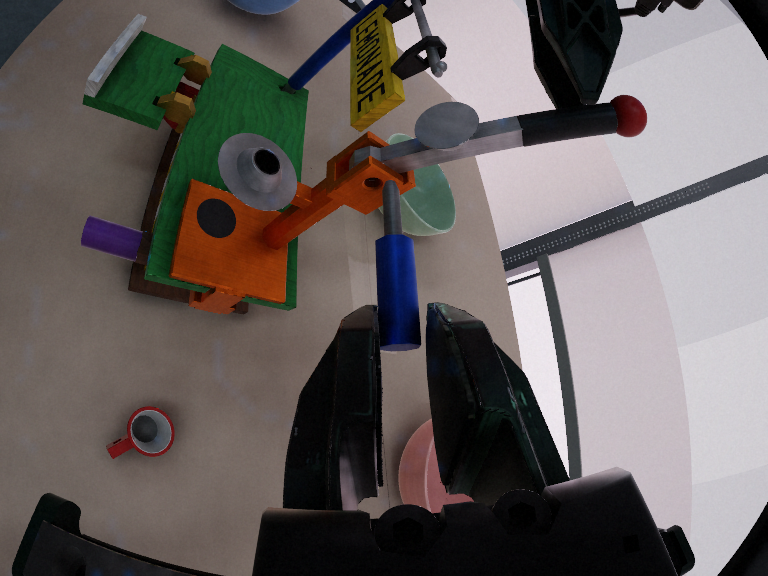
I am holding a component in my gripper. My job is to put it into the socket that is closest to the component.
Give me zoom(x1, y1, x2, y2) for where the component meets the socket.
zoom(320, 100, 470, 250)
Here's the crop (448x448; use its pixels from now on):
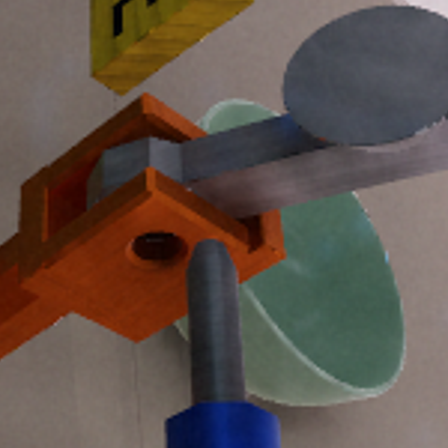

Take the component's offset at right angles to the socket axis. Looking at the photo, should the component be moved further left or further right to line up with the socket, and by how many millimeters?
Further left, 6 mm

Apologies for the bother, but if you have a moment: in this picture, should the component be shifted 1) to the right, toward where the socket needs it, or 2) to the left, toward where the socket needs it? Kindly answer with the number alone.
2

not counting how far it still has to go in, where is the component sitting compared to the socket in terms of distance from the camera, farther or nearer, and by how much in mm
nearer, 9 mm

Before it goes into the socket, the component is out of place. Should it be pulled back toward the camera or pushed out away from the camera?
Pushed out

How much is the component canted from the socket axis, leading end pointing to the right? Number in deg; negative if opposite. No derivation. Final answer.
1

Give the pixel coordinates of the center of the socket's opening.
(157, 250)

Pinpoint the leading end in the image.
(209, 246)

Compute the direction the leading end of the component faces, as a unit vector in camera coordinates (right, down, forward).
[-0.04, -0.94, 0.34]

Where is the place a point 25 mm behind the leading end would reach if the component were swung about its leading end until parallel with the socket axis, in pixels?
(225, 432)

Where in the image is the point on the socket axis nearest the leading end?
(159, 293)

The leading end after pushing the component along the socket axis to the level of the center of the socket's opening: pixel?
(205, 202)

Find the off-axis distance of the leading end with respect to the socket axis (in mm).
11 mm
